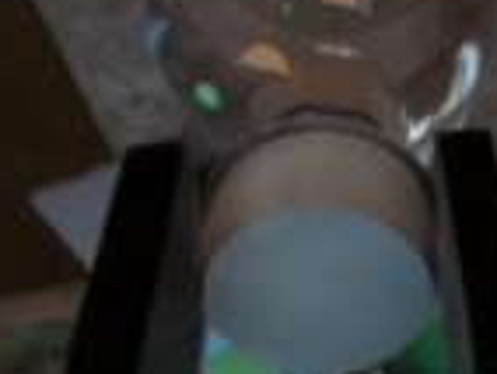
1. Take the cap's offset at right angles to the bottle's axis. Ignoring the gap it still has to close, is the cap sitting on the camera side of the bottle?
Yes
